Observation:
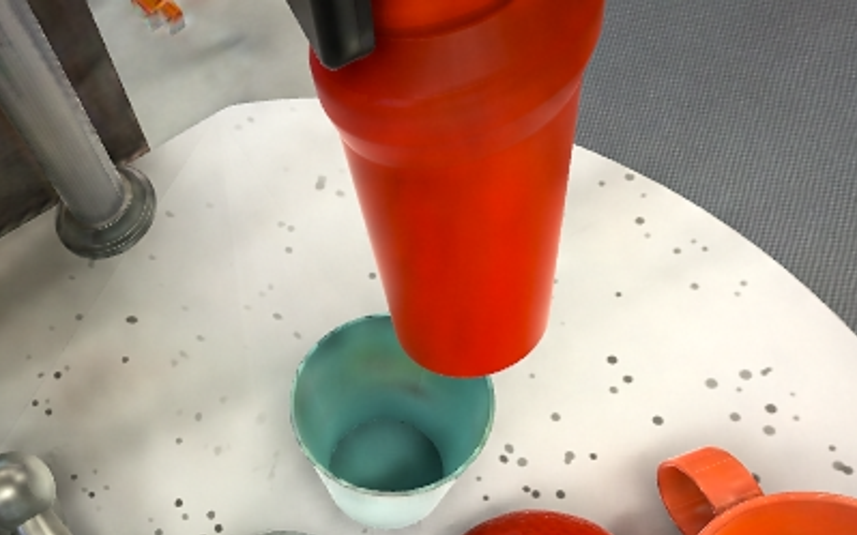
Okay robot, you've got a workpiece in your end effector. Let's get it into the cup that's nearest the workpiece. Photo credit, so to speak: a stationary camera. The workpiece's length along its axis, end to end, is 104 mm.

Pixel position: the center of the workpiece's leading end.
[469, 319]
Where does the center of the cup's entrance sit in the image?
[388, 400]
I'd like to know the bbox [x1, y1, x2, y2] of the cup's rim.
[295, 316, 490, 491]
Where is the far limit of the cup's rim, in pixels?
[402, 316]
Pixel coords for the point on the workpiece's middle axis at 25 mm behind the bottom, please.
[463, 246]
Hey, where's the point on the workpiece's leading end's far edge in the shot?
[478, 263]
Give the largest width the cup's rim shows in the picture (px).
195
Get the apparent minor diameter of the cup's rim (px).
174
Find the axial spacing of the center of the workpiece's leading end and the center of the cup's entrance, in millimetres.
17
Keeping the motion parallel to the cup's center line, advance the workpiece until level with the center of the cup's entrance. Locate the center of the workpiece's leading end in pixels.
[460, 352]
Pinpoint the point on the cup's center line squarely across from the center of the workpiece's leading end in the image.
[389, 372]
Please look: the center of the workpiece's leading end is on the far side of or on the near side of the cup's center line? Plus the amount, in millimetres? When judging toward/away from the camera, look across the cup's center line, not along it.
15 mm to the far side
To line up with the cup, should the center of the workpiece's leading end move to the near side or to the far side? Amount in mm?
15 mm to the near side
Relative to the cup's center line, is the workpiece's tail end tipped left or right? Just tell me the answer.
Left
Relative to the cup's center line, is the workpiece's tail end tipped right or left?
Left
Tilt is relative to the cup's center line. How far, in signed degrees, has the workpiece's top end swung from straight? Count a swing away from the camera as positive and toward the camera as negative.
+6°
